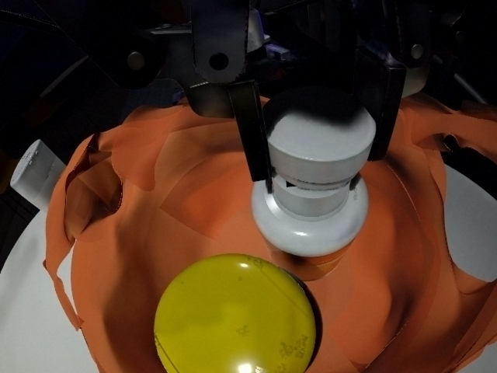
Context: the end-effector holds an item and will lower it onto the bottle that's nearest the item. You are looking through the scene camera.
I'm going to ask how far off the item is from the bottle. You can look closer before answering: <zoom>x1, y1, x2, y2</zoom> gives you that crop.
<zoom>210, 70, 400, 260</zoom>
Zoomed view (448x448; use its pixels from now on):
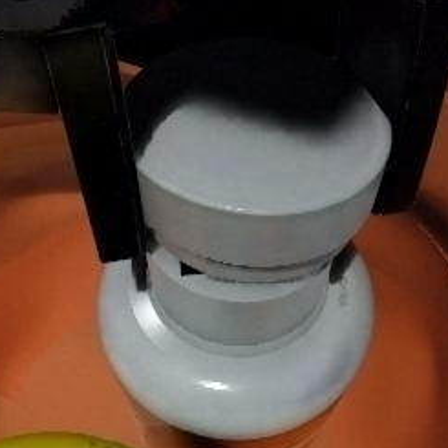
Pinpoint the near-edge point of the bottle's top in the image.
(235, 302)
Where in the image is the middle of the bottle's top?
(240, 214)
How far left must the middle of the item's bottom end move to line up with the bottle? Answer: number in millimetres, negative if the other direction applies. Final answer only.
1.3
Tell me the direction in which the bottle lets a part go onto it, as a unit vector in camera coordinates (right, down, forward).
[0.20, 0.56, 0.80]
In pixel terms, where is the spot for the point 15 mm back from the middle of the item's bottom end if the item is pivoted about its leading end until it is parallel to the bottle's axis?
(251, 114)
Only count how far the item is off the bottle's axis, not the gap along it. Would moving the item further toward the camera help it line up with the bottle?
Yes
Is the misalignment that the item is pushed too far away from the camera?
Yes
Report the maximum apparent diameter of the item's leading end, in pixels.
222 px
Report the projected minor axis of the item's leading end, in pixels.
163 px
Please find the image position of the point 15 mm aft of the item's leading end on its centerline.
(254, 114)
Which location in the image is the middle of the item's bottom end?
(249, 187)
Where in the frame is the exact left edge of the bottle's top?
(141, 210)
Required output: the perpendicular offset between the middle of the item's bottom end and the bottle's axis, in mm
4.7 mm
